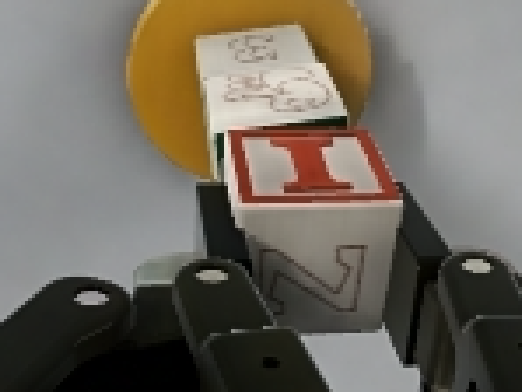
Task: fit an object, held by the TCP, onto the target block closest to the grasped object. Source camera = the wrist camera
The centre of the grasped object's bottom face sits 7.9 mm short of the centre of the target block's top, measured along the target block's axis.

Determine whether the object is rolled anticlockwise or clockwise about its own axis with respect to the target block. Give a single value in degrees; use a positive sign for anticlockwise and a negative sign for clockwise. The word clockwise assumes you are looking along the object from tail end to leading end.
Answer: -8

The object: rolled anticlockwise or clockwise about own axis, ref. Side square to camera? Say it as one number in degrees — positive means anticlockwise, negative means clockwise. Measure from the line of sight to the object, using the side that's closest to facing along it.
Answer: -18

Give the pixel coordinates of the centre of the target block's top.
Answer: (286, 182)

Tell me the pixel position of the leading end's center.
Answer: (292, 190)

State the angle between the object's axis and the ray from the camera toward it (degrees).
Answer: 32

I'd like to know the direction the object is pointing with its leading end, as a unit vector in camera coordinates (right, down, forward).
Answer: [-0.02, -0.41, 0.91]

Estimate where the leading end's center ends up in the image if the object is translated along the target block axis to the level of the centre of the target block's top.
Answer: (287, 172)

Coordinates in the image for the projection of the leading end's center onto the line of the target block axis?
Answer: (291, 200)
